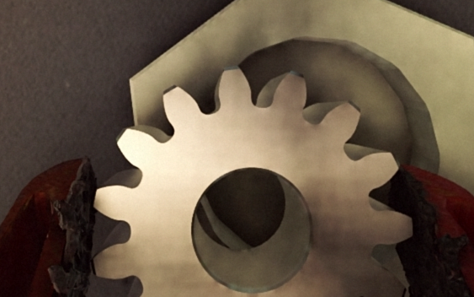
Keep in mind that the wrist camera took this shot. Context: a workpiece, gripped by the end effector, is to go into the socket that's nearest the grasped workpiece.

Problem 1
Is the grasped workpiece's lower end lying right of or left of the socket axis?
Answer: Left
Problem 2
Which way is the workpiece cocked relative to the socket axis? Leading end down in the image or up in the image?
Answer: Down
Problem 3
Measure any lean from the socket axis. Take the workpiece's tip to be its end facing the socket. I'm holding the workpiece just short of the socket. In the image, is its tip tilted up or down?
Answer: Down
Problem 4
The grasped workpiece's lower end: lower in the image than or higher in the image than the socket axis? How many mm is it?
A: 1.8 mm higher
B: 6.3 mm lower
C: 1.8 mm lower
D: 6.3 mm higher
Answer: B
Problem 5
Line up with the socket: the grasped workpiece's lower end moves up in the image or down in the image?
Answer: Up
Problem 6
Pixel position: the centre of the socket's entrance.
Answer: (316, 159)
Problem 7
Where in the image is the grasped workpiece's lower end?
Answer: (240, 202)
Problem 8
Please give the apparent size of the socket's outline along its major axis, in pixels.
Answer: 249
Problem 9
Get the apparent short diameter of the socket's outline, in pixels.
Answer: 244
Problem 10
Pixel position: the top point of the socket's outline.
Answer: (314, 35)
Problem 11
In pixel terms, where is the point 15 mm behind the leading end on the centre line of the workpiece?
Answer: (246, 216)
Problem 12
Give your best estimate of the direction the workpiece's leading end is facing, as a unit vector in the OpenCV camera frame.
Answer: [-0.01, 0.13, 0.99]
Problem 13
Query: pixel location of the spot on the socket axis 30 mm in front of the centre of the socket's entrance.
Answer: (355, 193)
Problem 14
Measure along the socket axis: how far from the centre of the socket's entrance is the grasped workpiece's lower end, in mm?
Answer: Can't tell exactly from nearly end-on: probably 0 to 11 mm. A look from the side would settle it.
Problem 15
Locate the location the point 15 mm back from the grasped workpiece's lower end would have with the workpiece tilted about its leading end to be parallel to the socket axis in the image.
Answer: (245, 224)
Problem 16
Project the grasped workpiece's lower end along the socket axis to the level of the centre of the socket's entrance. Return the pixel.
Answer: (238, 196)
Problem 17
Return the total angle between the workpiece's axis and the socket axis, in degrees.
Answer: 4.2
